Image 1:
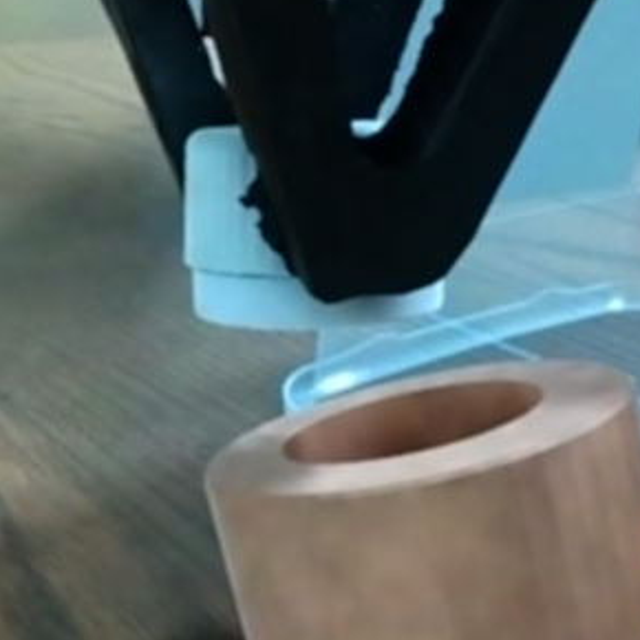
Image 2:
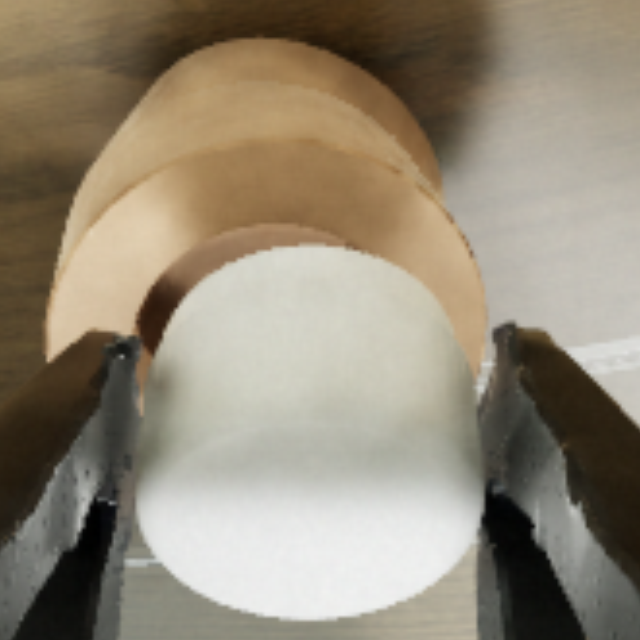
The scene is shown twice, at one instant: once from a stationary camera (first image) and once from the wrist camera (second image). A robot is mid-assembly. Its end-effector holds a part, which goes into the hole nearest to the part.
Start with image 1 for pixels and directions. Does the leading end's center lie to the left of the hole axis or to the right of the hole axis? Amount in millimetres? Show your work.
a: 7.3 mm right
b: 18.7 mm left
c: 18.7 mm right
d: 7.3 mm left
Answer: Leading end at (317,308), hole at (409,419)
Gap along the axis ≈ 15.5 mm
Pushed straight in, it lands at (348,433)
Its miss has a component of 62.0 px left
Scale that way ≈ 8.45 px/mm
Offset = 62.0 / 8.45 = 7.3 mm
=> d
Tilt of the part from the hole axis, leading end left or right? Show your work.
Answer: Leading end at (317,308)
10 mm back along its center line: (315,224)
If it were straight, that would be at (296,226)
The difference has a component of 19.2 px right
At about 8.61 px/mm, that's 19.2 / 8.61 = 2.2 mm
Its tail end leans asin(2.2 / 10) = 13° that way, so its leading end points left
=> Left
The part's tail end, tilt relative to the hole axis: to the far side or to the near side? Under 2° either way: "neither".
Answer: Near side
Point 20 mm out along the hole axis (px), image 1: (369,256)
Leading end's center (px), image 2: (309,364)
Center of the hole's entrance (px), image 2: (270,351)
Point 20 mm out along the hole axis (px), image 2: (290,448)
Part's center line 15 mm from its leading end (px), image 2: (310,474)
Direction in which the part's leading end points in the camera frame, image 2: [0.04, -0.43, 0.90]
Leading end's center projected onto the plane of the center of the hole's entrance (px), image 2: (291,296)
